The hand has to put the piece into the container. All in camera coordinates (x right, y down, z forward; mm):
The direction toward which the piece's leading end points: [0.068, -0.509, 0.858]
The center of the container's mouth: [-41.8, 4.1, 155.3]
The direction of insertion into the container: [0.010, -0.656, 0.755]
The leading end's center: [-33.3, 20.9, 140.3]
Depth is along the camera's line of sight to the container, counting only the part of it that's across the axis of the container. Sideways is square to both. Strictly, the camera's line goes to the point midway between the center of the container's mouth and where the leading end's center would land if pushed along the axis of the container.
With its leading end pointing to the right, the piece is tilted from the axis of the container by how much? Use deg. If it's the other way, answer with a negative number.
+6.7
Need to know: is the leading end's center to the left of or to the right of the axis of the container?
Right
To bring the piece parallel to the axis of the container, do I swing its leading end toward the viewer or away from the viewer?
Toward
